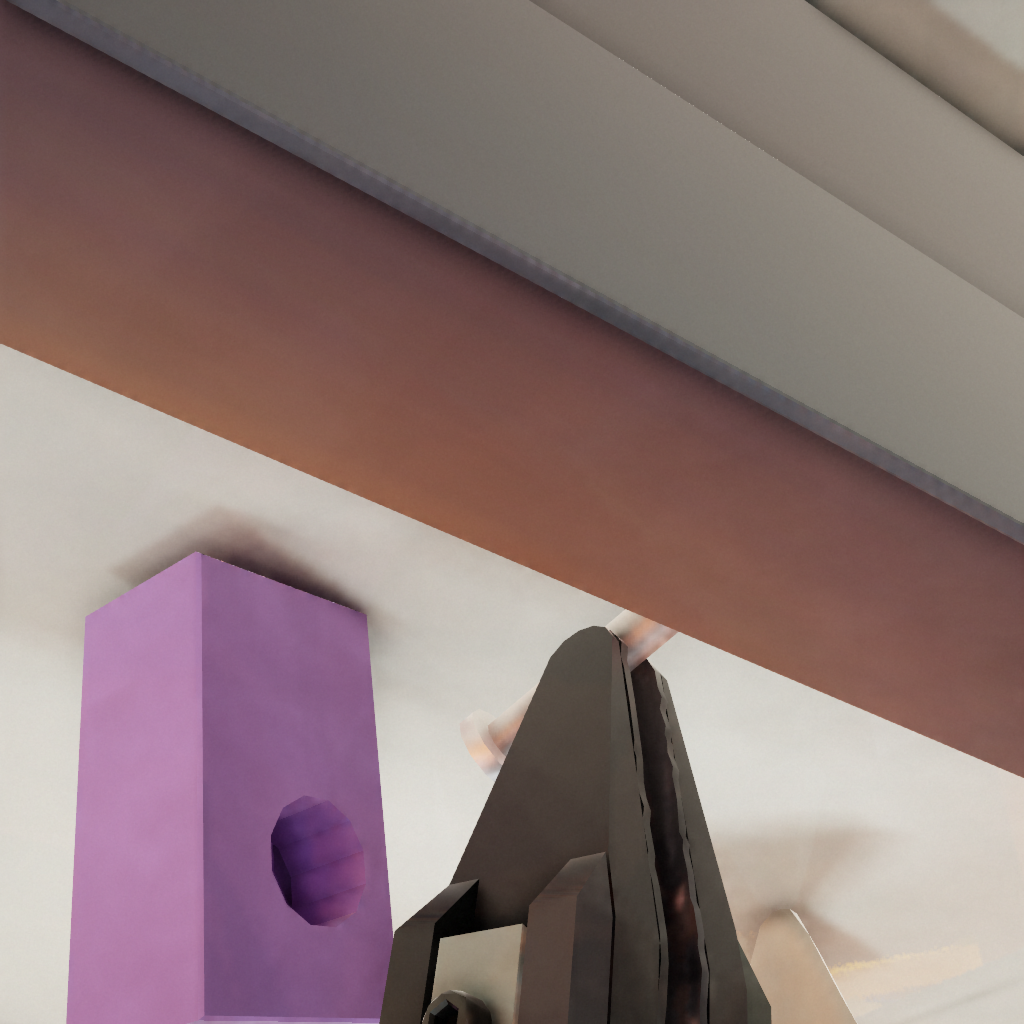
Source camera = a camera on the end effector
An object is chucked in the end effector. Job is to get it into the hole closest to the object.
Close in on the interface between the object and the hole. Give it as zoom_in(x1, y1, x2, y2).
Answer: zoom_in(170, 464, 730, 1024)
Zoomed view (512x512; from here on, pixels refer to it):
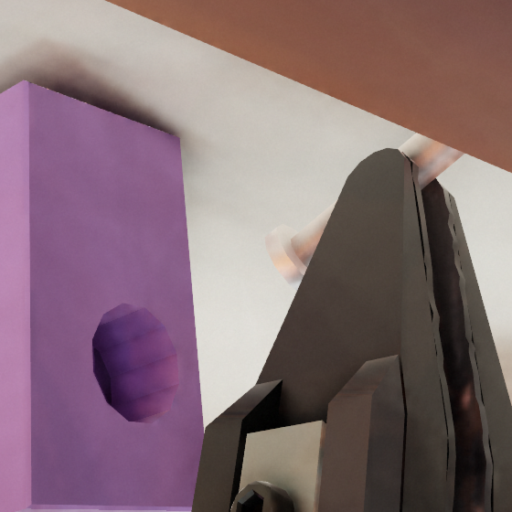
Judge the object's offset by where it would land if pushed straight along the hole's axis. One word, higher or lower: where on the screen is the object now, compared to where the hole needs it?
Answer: higher
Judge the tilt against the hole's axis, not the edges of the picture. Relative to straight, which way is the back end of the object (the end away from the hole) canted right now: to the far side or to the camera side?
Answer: Far side
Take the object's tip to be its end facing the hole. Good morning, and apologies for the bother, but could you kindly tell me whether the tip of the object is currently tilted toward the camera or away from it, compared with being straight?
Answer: Toward
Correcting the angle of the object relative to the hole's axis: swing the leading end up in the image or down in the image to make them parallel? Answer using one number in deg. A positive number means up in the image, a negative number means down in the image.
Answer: 18
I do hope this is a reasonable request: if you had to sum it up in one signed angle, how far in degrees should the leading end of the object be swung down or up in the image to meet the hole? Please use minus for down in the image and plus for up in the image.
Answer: +18°
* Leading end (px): (292, 267)
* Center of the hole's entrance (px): (137, 362)
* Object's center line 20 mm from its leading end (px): (417, 162)
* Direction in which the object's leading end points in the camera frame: [-0.74, 0.65, 0.19]
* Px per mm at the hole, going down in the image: 7.7
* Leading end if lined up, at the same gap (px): (303, 300)
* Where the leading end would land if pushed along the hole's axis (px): (128, 331)
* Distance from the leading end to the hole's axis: 4.2 mm
